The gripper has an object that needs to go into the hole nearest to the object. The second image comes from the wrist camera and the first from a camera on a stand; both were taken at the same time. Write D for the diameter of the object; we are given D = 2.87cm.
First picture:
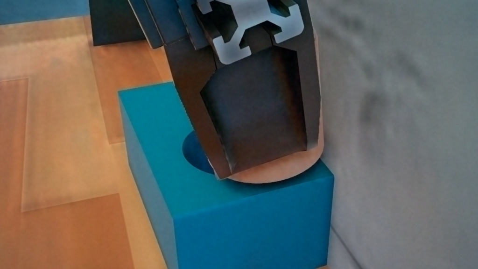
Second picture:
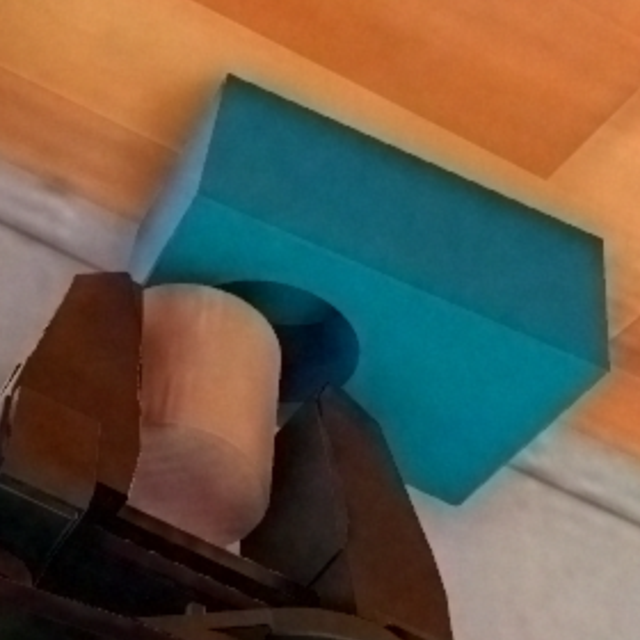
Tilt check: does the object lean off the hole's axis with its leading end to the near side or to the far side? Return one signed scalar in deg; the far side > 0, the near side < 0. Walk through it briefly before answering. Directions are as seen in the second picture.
Leading end at (190, 349)
20 mm back along its center line: (175, 444)
If it were straight, that would be at (166, 451)
The difference has a component of 7.8 px to the near side
At about 3.97 px/mm, that's 7.8 / 3.97 = 2.0 mm
Its tail end leans asin(2.0 / 20) = 6° that way, so its leading end points to the far side
Answer: 6
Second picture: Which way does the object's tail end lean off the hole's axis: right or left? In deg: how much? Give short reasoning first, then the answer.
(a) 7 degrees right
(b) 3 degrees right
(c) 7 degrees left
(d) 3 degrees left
Leading end at (190, 349)
20 mm back along its center line: (175, 444)
If it were straight, that would be at (166, 451)
The difference has a component of 7.6 px right
At about 6.79 px/mm, that's 7.6 / 6.79 = 1.1 mm
Its tail end leans asin(1.1 / 20) = 3° that way, so its leading end points left
Answer: b
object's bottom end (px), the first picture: (265, 148)
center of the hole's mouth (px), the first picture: (237, 144)
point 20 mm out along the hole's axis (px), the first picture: (235, 76)
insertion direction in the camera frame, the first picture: [0.02, 0.86, 0.51]
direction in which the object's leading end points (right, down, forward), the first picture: [0.13, 0.84, 0.52]
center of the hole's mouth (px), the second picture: (266, 344)
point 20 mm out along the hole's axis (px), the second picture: (248, 444)
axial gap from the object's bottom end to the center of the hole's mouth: 4.6 mm
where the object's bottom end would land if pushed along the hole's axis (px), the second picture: (195, 327)
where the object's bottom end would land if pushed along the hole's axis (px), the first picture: (265, 164)
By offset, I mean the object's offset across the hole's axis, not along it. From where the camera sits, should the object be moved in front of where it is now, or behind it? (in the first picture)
behind
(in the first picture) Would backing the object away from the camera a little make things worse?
No
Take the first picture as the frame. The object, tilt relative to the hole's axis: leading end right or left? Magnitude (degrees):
right, 6 degrees
